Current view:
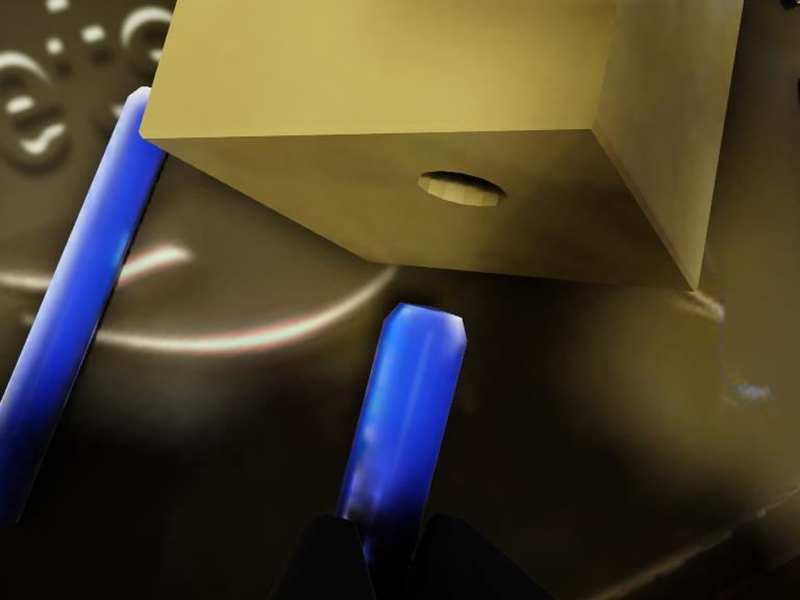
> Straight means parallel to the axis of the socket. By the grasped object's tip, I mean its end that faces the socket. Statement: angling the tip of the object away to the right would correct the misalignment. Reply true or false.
false
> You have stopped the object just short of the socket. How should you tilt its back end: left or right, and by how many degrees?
Right, 1.9°
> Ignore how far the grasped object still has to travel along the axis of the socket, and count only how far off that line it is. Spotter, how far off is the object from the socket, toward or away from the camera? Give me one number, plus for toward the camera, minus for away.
+2.9 mm
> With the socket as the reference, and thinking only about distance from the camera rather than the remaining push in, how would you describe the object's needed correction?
Further from the camera
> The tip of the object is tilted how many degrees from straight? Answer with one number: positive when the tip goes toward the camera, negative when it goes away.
+9.1°
